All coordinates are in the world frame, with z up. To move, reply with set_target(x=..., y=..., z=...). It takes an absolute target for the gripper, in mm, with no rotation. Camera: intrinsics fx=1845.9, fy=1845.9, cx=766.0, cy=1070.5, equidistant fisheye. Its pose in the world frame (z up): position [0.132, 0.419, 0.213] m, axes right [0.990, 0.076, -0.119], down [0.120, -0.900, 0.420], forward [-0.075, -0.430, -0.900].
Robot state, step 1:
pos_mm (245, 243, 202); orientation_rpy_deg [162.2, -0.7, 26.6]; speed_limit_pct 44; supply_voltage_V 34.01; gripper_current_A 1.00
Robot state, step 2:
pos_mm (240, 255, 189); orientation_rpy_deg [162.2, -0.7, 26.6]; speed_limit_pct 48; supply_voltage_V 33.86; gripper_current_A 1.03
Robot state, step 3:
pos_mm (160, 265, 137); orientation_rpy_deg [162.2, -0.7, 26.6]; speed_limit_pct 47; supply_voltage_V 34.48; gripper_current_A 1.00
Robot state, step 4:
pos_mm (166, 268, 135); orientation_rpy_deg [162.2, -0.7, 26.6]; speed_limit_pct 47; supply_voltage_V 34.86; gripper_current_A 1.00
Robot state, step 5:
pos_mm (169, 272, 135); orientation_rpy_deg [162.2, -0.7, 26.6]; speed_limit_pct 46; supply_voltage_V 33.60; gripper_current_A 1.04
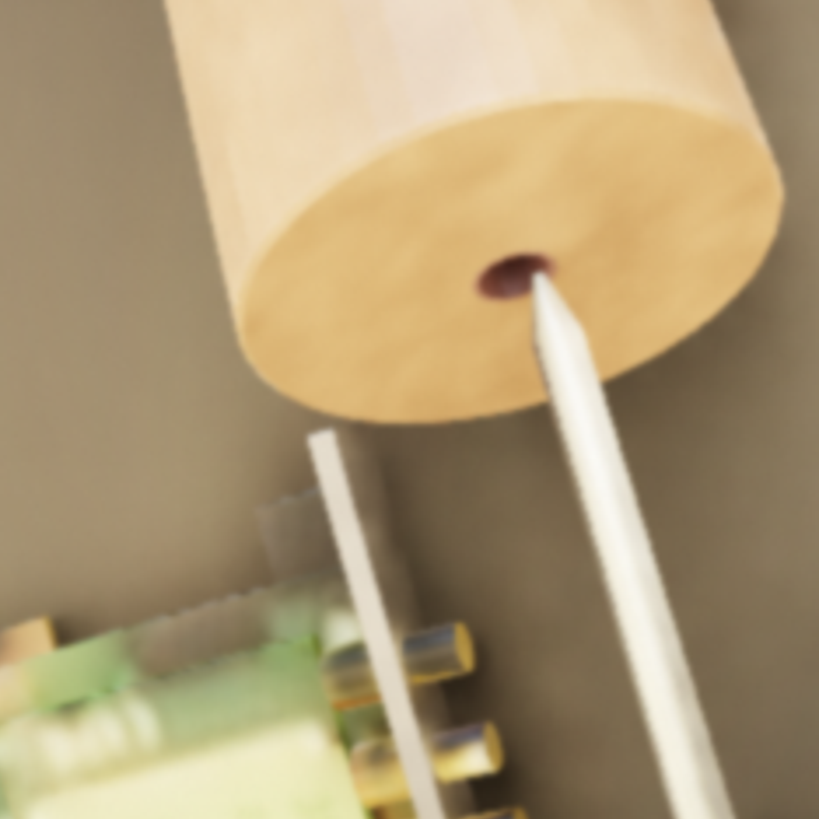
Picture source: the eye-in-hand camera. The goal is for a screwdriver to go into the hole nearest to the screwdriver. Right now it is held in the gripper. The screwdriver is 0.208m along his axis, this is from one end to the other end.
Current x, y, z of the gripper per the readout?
(169, 272, 135)

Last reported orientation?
[162.2, -0.7, 26.6]

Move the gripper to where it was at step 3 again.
set_target(x=160, y=265, z=137)
